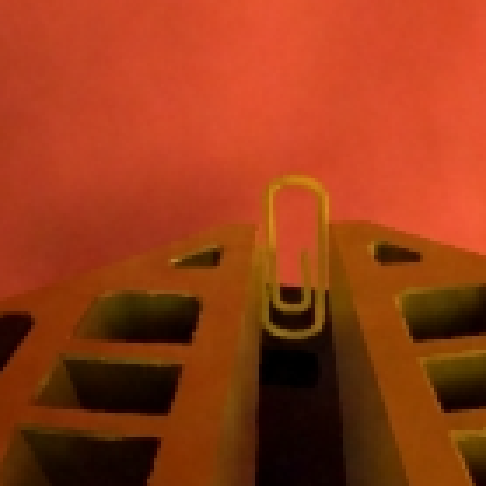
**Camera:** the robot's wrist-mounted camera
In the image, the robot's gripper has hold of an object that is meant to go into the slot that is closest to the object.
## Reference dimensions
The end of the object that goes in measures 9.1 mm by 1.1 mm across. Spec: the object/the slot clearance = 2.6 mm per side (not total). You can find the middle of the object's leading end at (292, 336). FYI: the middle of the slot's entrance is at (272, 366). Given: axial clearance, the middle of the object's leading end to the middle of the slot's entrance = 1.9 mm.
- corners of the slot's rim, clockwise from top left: (225, 343), (320, 352), (320, 388), (222, 379)
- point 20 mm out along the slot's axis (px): (299, 290)
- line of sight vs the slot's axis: 31 deg
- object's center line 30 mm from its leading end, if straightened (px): (340, 206)
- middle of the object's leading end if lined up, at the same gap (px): (274, 359)
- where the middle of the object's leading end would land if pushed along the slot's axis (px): (290, 343)
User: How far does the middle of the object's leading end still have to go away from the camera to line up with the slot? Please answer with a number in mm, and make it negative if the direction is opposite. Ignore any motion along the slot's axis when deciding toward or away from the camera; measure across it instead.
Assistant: -5
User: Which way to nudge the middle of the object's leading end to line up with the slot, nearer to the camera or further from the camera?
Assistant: nearer
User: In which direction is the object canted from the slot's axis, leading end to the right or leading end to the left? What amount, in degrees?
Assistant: right, 12 deg
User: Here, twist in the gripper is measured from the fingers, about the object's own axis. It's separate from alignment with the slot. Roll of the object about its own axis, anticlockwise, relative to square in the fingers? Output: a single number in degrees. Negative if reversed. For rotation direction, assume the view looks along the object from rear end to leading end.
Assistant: -6
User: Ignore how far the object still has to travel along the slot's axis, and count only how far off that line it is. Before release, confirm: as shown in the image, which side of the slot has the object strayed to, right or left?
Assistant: Right
